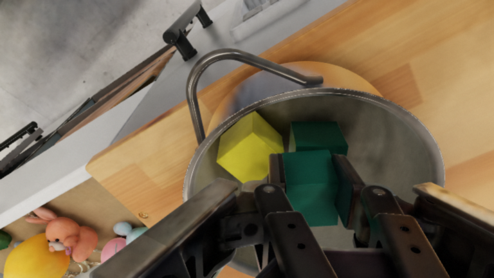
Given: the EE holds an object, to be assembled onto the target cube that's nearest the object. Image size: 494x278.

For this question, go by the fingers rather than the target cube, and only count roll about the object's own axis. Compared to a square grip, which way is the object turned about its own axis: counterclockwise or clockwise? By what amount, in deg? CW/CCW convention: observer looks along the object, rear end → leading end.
7° counterclockwise
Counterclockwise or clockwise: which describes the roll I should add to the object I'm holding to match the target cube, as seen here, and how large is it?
Clockwise, 5°.
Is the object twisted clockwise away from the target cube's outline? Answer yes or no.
No
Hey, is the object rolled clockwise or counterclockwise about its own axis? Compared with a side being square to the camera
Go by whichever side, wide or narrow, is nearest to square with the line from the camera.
clockwise
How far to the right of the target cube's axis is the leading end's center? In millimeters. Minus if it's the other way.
-10.2
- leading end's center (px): [302, 171]
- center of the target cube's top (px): [319, 167]
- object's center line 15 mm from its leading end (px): [306, 188]
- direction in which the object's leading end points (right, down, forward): [0.02, -0.52, 0.85]
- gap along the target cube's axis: 0.6 mm
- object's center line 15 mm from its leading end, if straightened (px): [306, 188]
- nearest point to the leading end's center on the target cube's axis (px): [319, 167]
